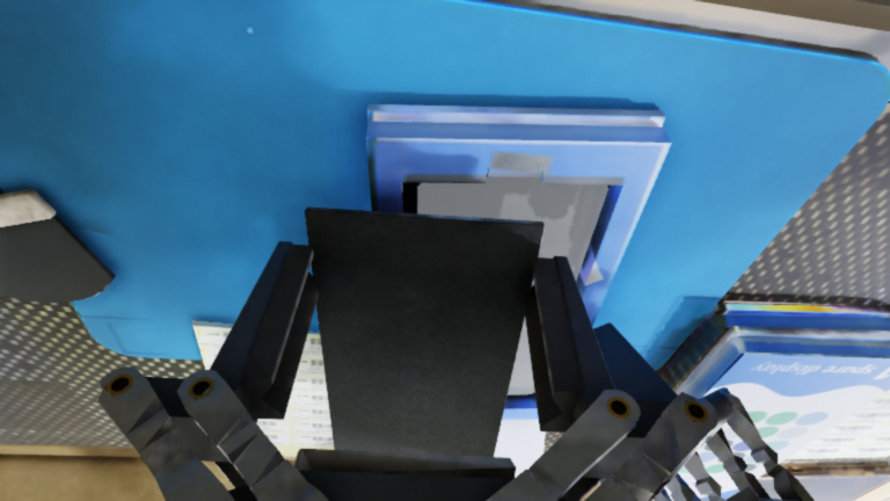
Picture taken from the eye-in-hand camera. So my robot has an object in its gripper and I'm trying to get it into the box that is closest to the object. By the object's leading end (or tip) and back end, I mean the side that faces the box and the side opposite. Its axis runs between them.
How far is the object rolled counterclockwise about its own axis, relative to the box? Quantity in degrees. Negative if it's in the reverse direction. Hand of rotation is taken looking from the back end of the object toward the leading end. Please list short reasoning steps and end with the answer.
Across its leading end, its midline runs from (326, 376) to (508, 385)
Matched to the box, that would run from (326, 377) to (508, 384)
So it's rolled about 1° clockwise
So: -1
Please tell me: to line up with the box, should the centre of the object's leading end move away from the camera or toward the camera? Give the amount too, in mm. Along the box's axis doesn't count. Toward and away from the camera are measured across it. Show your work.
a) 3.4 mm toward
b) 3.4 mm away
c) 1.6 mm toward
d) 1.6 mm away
Leading end at (417, 380), box at (488, 322)
Gap along the axis ≈ 31.3 mm
Pushed straight in, it lands at (417, 322)
Its miss has a component of 4.2 px toward the camera
Scale that way ≈ 1.23 px/mm
Offset = 4.2 / 1.23 = 3.4 mm
So: b
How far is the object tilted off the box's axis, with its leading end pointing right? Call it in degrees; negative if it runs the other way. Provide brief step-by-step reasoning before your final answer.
Leading end at (417, 380)
10 mm back along its center line: (416, 400)
If it were straight, that would be at (417, 402)
The difference has a component of 1.1 px left
At about 2.38 px/mm, that's 1.1 / 2.38 = 0.5 mm
Its back end leans asin(0.5 / 10) = 3° that way, so its leading end points right
So: 3
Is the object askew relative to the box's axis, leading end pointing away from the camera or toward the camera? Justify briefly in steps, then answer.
If it were straight, the object would be seen about 61° from end-on
It's seen about 52° from end-on
Its back end leans 61 - 52 = 9° toward the camera, so its leading end points away from the camera
So: Away
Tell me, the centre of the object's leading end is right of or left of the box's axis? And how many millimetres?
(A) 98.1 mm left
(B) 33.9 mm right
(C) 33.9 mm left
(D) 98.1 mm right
C
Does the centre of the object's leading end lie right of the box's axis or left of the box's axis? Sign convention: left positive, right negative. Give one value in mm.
33.9
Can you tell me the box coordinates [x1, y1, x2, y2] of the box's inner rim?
[401, 162, 616, 412]
